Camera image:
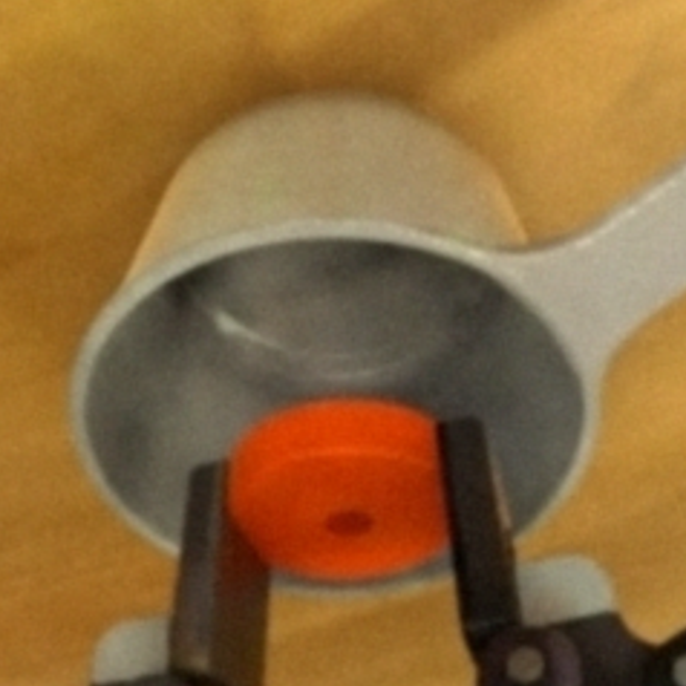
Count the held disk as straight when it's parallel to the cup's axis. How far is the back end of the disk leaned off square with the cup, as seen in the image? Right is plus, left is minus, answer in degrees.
2°

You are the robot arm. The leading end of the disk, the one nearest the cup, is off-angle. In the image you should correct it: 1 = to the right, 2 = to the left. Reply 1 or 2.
1

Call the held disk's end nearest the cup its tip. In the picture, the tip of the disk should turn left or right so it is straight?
right

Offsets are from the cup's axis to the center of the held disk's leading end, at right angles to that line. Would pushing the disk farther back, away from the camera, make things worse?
Yes

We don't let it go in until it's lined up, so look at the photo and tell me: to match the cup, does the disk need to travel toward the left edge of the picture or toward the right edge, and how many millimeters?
Toward the left edge, 1.7 mm

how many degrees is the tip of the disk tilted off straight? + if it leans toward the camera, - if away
+7°

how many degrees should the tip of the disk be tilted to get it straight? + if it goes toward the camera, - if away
-7°
